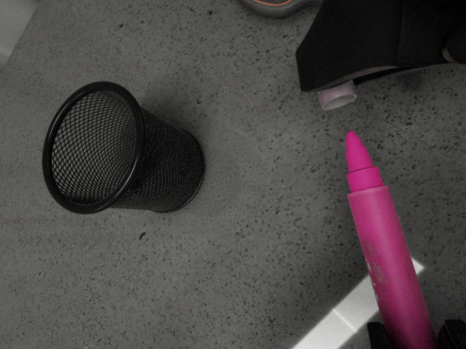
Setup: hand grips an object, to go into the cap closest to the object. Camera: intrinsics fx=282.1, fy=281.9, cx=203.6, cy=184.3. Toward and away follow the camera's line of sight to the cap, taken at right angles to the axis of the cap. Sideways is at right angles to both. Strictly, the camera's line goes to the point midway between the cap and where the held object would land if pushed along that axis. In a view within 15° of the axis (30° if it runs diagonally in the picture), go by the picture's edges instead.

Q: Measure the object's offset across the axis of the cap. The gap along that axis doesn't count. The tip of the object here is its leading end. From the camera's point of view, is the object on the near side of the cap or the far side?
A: The near side.

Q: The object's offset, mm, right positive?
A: 1 mm
